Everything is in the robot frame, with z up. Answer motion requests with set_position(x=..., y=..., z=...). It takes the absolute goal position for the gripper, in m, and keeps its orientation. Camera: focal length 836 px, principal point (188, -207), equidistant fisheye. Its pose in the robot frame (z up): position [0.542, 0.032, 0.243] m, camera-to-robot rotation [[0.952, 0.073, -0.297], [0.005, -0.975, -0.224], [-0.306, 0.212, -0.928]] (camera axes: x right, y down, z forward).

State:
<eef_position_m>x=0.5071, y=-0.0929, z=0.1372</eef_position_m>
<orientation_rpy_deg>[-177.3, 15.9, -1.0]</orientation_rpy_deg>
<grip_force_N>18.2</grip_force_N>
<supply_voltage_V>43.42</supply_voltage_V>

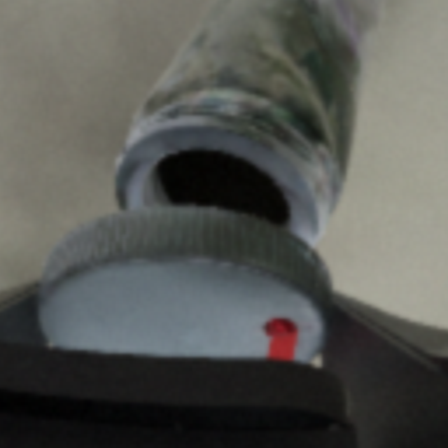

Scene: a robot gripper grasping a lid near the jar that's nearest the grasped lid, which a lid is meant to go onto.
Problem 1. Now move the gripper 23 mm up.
set_position(x=0.5071, y=-0.0929, z=0.1602)
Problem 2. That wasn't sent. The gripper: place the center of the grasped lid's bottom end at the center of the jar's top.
set_position(x=0.5049, y=-0.0949, z=0.1119)
